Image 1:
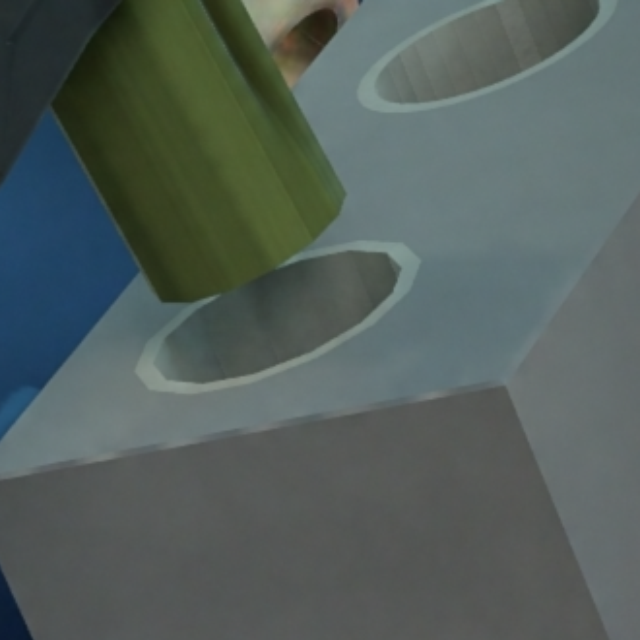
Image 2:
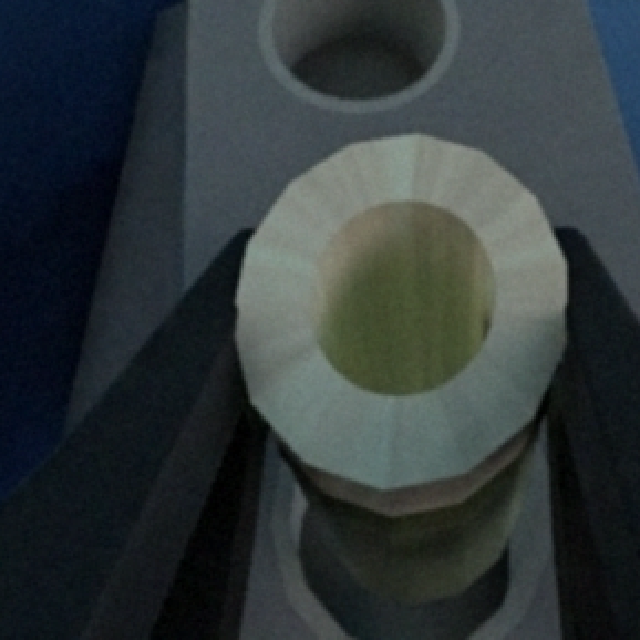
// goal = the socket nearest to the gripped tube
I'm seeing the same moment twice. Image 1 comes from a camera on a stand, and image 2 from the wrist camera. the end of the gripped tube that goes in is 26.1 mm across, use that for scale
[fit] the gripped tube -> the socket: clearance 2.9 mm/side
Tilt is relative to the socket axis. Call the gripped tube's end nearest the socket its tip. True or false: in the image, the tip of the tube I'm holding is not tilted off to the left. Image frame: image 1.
True

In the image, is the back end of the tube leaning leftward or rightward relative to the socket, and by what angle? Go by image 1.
Leftward, 6°

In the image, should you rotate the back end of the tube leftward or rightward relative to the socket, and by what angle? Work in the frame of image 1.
Rightward, 6°
